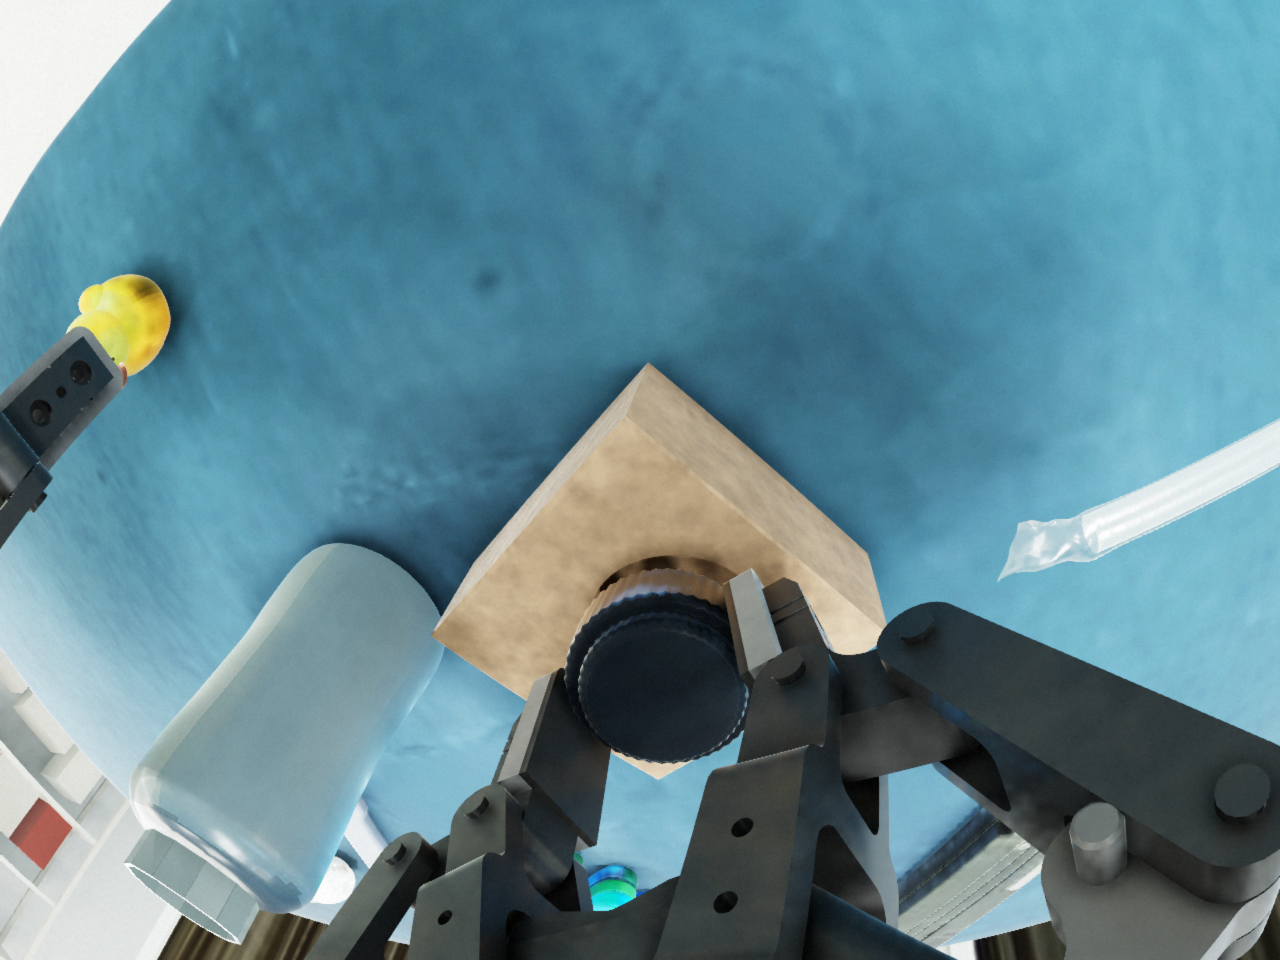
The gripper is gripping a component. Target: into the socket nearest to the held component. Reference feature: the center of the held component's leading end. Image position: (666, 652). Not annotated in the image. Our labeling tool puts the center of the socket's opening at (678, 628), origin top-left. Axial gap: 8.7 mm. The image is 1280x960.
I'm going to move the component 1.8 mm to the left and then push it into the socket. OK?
No. That move goes the wrong way. Tilt the component's rear end 17° further from the camera, pivoting on its leading end. Shift the component 1.8 mm to the right. Then slide it straight in.
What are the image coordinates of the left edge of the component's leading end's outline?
(576, 639)
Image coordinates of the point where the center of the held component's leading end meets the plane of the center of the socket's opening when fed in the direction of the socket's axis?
(670, 627)
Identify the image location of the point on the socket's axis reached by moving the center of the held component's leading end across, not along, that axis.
(674, 654)
